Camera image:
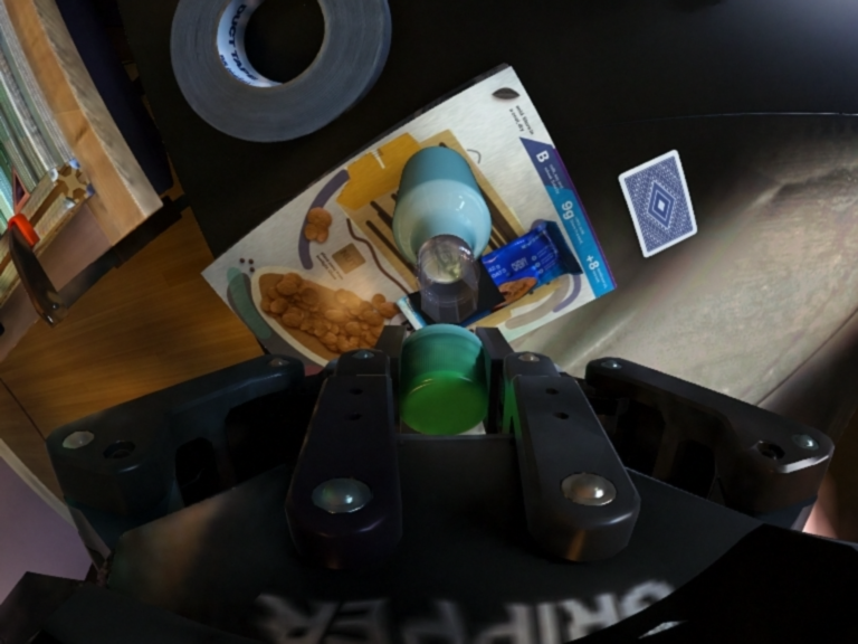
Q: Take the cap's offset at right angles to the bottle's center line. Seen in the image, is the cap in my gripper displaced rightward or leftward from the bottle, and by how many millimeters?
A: Leftward, 3.6 mm
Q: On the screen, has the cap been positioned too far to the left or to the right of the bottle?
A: It has been positioned too far to the left.
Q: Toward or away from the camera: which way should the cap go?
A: Toward the camera
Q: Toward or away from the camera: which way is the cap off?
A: Away from the camera
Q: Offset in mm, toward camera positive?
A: -3.9 mm
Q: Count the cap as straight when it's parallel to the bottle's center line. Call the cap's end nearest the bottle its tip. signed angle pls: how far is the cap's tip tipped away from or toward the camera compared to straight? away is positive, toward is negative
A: -3°
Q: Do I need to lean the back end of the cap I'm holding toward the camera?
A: Yes.
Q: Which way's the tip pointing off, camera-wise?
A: Toward the camera.
